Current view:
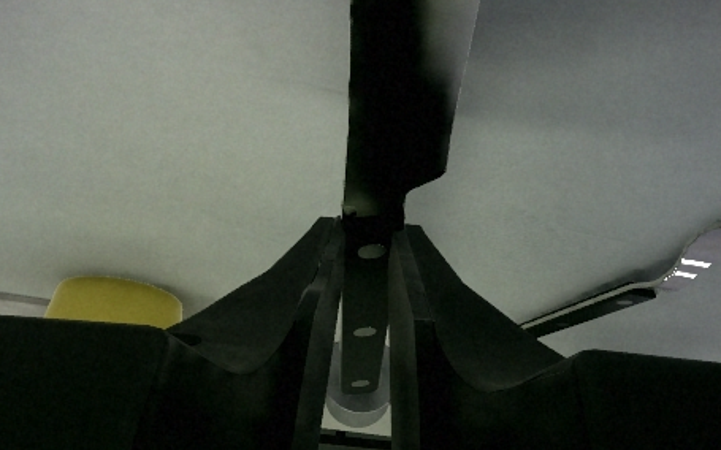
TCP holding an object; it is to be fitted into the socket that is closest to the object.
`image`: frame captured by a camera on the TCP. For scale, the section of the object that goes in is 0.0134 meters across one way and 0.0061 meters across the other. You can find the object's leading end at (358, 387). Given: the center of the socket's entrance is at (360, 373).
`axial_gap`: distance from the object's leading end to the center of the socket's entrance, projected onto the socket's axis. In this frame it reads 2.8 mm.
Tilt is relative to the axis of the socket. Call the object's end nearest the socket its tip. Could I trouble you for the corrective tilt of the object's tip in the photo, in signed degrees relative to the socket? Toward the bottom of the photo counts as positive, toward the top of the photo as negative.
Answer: -8°

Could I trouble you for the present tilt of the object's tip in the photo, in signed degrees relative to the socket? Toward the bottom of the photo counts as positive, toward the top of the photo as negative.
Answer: +8°

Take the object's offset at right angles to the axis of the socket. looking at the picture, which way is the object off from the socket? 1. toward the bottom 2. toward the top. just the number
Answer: 1

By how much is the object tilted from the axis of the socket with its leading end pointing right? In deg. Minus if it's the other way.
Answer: 0

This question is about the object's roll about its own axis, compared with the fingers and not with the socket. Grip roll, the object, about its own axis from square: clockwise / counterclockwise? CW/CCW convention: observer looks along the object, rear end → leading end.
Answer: Counterclockwise

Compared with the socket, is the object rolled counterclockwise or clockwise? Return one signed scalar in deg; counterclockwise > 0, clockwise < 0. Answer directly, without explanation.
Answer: 11

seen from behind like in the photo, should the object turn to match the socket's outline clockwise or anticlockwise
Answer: clockwise
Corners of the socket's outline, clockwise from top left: (340, 359), (383, 363), (381, 386), (338, 382)
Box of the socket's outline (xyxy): [338, 359, 383, 386]
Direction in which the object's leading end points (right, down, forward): [0.01, 0.53, 0.85]
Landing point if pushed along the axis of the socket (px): (358, 389)
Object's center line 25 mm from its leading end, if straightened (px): (360, 374)
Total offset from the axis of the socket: 5.9 mm
